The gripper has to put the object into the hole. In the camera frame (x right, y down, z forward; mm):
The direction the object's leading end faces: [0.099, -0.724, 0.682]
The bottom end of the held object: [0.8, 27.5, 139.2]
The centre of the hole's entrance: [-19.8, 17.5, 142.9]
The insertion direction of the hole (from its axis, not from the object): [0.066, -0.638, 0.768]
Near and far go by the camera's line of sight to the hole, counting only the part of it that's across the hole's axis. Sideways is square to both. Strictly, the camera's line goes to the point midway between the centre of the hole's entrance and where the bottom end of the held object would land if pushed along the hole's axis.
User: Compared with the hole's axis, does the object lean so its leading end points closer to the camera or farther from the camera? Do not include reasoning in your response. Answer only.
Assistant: Closer
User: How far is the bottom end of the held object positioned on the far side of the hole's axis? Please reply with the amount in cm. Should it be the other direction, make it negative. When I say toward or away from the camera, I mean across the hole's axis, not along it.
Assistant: 0.22
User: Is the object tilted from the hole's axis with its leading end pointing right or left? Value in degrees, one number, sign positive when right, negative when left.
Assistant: 1
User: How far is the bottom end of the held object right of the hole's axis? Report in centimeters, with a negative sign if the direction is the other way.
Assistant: 2.17
